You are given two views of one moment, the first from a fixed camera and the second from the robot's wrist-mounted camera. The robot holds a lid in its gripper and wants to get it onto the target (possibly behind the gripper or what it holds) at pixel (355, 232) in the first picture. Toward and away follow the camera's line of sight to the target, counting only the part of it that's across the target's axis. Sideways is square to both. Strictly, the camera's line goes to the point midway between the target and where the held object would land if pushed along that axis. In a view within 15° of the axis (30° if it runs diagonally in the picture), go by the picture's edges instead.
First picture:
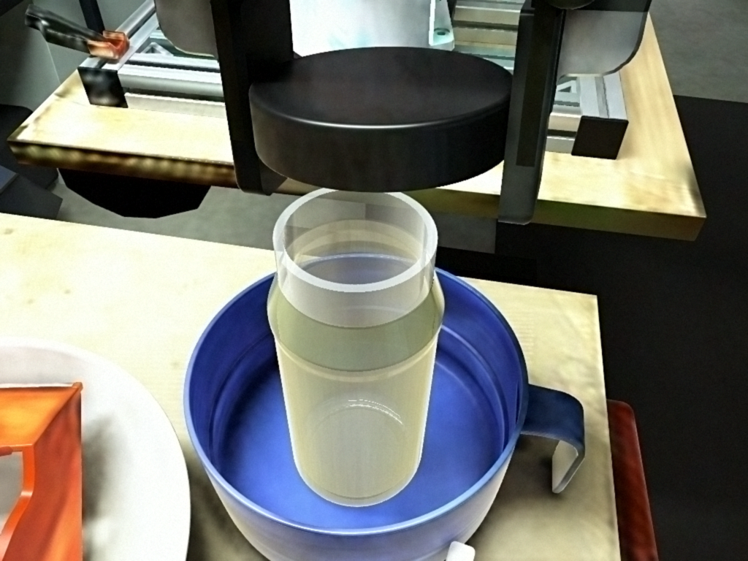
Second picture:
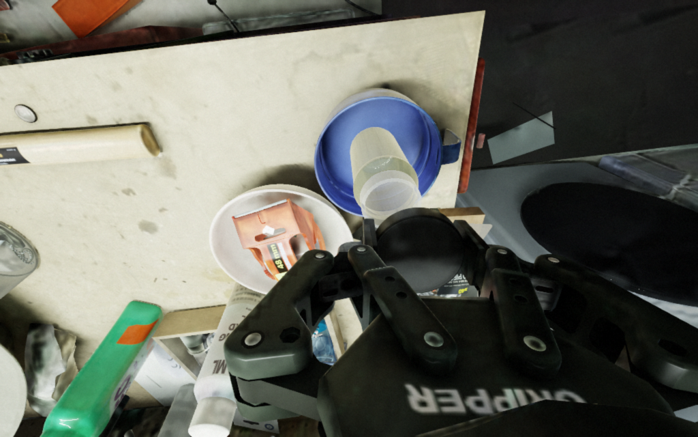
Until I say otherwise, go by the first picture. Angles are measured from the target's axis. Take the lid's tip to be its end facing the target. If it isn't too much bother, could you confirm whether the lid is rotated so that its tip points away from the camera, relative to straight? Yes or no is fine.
No
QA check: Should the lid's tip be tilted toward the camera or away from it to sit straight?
The tip should be tilted 11° away from the camera.
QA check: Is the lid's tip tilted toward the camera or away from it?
The tip is tilted 11° toward the camera.
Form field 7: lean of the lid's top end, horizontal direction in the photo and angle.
Left, 2°
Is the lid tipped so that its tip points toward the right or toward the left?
Its tip points toward the right.
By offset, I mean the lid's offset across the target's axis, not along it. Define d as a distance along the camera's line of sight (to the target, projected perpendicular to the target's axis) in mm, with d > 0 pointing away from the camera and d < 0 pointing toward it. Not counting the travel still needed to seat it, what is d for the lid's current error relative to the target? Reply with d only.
-10
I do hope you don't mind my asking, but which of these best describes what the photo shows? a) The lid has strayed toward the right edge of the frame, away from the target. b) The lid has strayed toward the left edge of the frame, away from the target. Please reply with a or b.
a
